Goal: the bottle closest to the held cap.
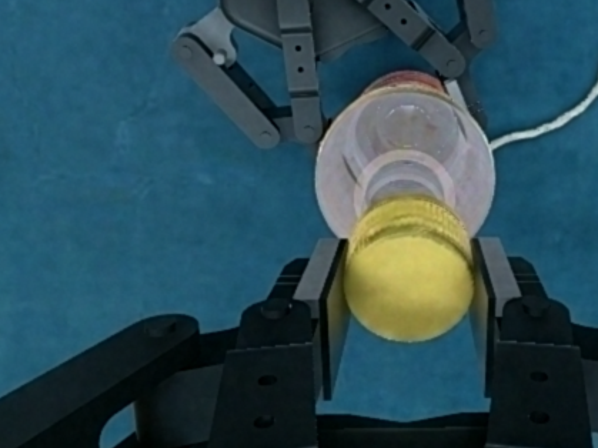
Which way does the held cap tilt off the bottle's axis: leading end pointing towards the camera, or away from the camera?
towards
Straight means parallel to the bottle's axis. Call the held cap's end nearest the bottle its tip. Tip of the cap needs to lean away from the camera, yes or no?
Yes
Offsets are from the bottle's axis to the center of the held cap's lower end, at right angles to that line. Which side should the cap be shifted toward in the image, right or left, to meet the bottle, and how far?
Left, 2.1 mm
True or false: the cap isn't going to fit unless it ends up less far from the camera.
True
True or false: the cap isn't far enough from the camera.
False
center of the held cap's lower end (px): (409,248)
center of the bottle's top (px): (404,216)
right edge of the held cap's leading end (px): (469,251)
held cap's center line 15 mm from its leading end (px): (409,277)
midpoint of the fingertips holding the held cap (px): (409,285)
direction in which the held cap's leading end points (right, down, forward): [-0.04, -0.37, 0.93]
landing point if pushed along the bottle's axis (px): (410,222)
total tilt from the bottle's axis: 8 deg
